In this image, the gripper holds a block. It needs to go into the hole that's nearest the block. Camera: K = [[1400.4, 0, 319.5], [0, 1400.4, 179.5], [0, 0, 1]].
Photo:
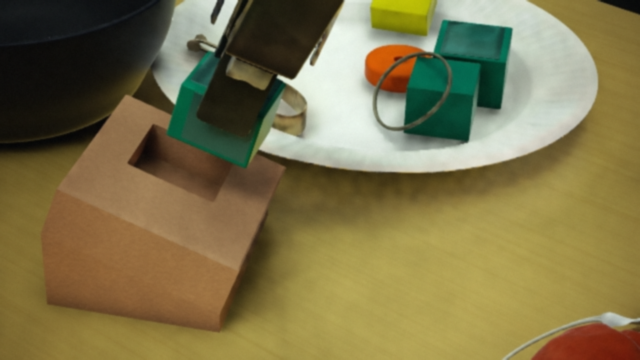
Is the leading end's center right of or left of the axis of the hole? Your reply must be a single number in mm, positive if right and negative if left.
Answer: 9.2
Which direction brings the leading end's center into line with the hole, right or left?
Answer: left
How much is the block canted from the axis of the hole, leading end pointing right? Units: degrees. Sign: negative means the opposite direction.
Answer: 4
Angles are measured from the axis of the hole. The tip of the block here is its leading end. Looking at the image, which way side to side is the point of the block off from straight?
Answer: Right
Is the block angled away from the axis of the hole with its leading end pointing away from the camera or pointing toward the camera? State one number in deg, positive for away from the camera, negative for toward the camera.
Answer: 1
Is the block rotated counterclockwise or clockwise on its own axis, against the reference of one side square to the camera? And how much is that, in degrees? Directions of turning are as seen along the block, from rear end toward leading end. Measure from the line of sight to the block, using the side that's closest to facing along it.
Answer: 9 degrees clockwise
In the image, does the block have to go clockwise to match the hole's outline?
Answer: No.
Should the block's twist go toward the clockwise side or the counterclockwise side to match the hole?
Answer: counterclockwise
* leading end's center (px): (218, 134)
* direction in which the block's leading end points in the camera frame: [-0.30, 0.79, 0.53]
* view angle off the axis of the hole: 58 degrees
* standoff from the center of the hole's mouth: 18.2 mm
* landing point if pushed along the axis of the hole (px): (204, 168)
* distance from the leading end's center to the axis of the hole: 9.3 mm
